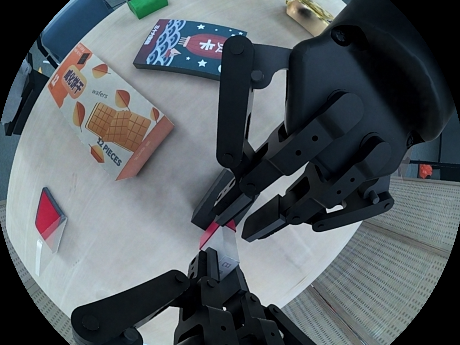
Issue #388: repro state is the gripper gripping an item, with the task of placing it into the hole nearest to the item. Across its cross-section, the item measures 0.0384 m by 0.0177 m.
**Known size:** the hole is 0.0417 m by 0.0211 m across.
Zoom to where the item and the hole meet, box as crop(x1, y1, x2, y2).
crop(150, 160, 280, 290)
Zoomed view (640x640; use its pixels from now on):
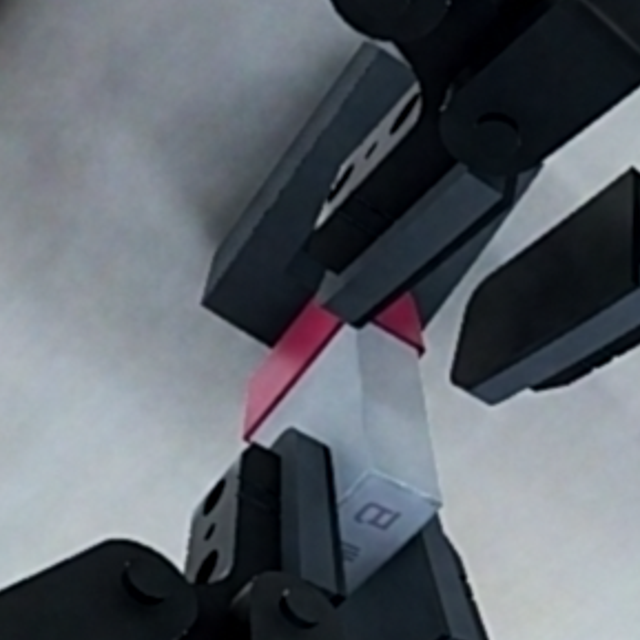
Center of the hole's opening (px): (376, 221)
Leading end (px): (328, 341)
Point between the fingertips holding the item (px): (328, 524)
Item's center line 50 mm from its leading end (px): (337, 491)
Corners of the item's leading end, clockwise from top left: (346, 255), (414, 297), (313, 417), (246, 380)
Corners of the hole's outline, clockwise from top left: (393, 116), (471, 170), (361, 320), (282, 271)
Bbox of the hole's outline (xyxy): [282, 116, 471, 320]
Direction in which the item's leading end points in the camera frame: [-0.10, -0.18, 0.98]
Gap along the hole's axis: 5.1 mm
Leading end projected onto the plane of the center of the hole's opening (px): (327, 332)
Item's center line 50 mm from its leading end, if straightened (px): (346, 463)
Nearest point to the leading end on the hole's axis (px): (379, 228)
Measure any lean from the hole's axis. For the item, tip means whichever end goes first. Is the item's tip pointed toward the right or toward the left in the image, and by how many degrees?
Toward the right, 3°
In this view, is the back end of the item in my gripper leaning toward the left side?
Yes
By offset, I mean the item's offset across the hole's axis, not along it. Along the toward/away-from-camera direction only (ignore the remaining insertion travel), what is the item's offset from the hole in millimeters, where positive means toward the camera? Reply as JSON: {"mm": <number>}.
{"mm": -22.6}
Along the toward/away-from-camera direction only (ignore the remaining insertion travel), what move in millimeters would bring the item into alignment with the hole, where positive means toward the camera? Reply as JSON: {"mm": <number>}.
{"mm": 22.6}
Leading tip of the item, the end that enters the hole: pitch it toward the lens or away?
Away
